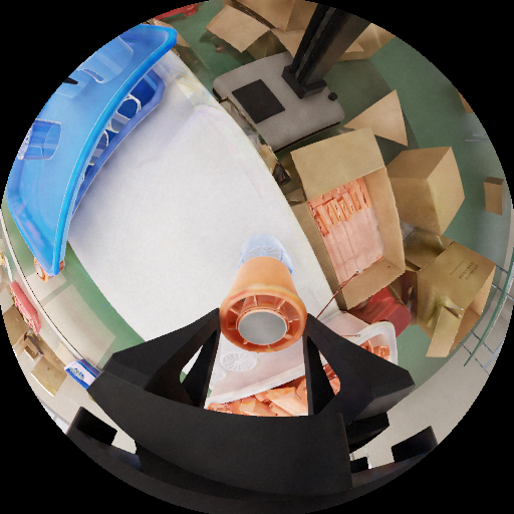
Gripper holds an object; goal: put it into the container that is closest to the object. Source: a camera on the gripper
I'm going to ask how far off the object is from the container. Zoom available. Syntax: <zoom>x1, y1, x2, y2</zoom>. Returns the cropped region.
<zoom>200, 240, 340, 380</zoom>
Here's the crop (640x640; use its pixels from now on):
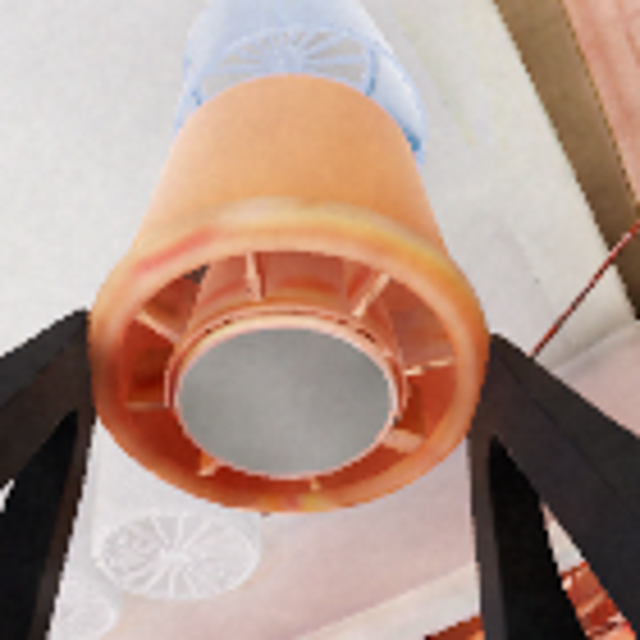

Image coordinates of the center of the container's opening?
(301, 147)

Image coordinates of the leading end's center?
(290, 190)

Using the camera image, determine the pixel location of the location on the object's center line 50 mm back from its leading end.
(286, 364)

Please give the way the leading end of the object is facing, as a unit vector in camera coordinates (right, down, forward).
[0.04, -0.38, 0.93]

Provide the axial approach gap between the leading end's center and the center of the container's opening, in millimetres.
19.8 mm

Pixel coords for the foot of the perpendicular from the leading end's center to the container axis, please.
(311, 191)

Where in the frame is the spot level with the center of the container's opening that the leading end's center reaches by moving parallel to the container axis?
(283, 147)

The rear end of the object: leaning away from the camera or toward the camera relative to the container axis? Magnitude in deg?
0 degrees

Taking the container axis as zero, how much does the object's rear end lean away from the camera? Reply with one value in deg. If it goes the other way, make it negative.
0
